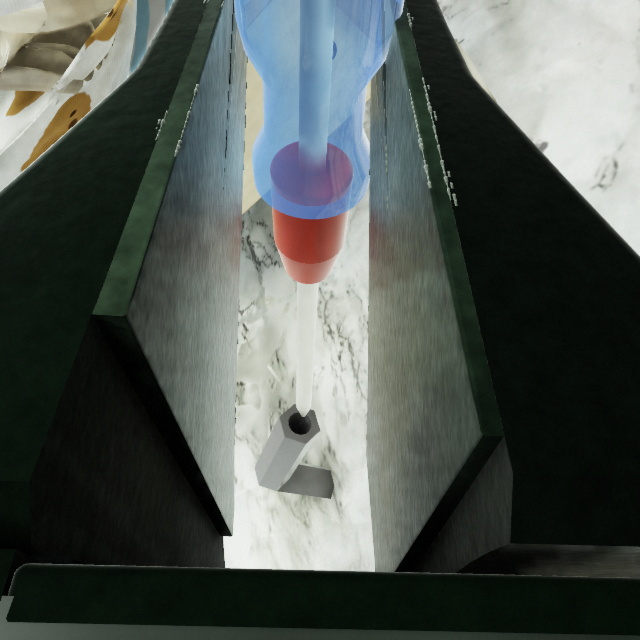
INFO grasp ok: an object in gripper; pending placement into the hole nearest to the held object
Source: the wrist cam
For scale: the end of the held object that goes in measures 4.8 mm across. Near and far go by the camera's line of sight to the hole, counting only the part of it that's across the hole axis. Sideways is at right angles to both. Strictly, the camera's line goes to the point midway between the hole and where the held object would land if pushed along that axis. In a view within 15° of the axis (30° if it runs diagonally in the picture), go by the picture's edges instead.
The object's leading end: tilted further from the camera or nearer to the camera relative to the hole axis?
further
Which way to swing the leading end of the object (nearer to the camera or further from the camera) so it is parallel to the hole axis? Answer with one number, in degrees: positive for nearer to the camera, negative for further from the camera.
8.3
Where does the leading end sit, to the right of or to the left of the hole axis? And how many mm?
0 mm
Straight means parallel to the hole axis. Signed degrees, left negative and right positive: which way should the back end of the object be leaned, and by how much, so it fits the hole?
+10.1°
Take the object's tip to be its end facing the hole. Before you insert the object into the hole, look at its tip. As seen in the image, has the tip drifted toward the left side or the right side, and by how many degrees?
The right side, 10.1 degrees
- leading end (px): (303, 415)
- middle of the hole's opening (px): (299, 423)
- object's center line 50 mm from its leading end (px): (305, 340)
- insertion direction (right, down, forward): [-0.26, 0.55, 0.80]
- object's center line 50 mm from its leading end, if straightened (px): (347, 335)
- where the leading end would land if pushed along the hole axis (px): (298, 424)
